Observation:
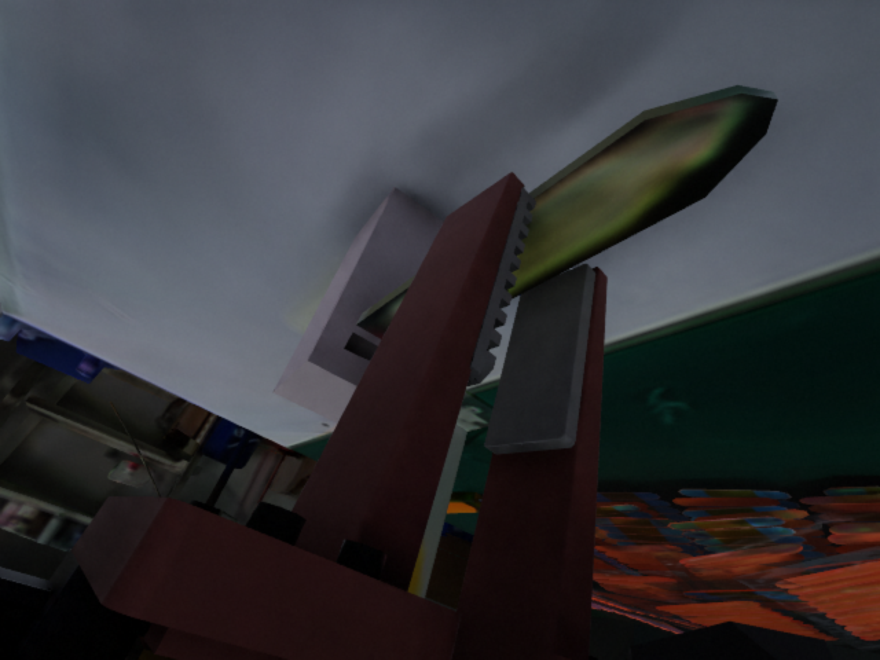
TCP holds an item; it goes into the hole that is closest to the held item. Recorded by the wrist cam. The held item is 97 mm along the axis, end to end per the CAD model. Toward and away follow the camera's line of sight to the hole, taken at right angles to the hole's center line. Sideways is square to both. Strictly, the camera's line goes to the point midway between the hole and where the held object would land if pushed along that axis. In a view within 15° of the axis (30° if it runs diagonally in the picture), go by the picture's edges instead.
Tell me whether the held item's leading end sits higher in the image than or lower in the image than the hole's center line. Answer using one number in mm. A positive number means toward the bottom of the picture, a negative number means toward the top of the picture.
-3.6
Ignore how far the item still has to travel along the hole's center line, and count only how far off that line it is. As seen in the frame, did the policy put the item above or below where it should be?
Above
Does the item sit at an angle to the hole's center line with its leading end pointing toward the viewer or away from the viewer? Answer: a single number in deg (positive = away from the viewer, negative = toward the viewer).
-12.1
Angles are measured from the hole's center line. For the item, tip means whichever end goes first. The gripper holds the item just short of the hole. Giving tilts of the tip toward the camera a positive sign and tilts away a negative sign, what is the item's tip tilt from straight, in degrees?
+12.1°
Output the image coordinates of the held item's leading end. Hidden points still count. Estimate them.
x=383, y=336
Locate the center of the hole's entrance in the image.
x=377, y=356
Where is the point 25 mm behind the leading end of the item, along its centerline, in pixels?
x=444, y=298
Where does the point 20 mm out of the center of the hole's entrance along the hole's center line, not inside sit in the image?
x=409, y=334
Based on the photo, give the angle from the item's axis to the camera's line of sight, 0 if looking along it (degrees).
45.2
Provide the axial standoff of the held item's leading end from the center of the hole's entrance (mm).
8.6
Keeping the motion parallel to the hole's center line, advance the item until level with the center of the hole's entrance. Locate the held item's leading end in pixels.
x=370, y=345
